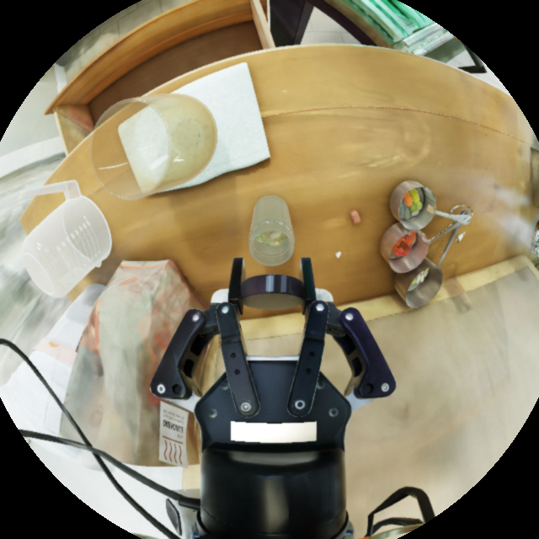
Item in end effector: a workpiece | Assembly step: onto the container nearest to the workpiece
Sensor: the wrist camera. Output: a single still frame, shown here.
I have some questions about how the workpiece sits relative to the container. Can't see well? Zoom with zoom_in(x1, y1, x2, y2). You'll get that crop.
zoom_in(200, 220, 350, 370)
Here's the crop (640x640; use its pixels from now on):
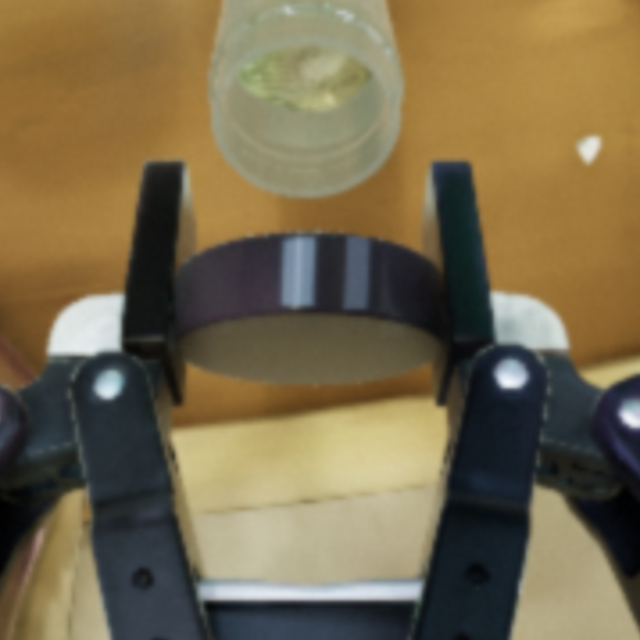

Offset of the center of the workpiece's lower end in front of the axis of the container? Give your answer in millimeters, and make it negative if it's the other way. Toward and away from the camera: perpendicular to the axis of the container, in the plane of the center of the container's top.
-4.9

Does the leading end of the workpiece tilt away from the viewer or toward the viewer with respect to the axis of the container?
Toward

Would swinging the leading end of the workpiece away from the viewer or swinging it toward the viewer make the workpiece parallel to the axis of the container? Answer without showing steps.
Away

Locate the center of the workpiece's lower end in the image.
(308, 284)

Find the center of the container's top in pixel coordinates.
(305, 121)

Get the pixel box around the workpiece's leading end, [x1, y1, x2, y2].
[175, 230, 441, 324]

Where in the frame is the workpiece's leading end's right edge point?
(440, 283)

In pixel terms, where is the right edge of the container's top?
(401, 120)

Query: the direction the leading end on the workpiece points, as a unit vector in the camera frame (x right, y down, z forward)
[0.01, -0.91, 0.42]

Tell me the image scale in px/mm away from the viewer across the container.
4.2

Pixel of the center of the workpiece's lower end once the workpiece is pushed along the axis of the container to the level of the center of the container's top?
(306, 141)
